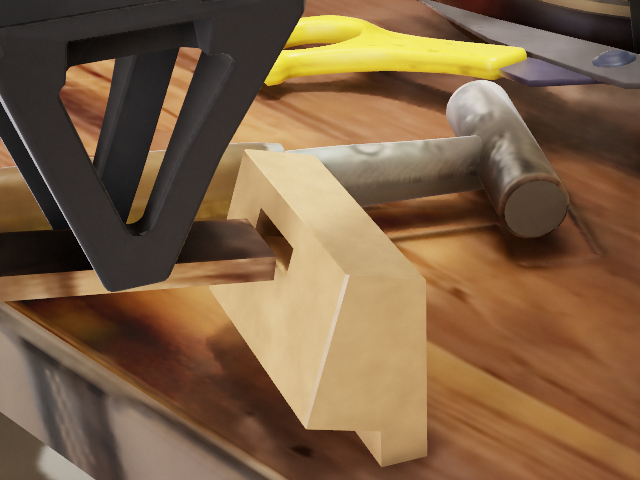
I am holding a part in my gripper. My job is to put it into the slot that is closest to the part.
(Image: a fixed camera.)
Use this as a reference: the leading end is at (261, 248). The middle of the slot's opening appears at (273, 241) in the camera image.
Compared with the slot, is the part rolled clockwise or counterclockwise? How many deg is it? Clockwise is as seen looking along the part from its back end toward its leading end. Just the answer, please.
1 deg counterclockwise

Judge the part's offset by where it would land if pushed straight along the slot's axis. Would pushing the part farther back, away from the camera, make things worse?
No

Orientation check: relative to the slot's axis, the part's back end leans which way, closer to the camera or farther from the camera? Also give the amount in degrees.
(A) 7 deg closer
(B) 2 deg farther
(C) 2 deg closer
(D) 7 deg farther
B
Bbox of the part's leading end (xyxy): [244, 218, 279, 280]
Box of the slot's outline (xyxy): [253, 207, 293, 276]
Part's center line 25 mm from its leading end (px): (158, 255)
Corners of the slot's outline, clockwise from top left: (260, 207), (293, 248), (286, 276), (253, 234)
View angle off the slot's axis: 66 deg
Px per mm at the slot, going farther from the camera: 1.8
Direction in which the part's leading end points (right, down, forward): [0.92, -0.06, 0.40]
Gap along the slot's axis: 3.3 mm
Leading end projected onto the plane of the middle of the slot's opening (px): (274, 249)
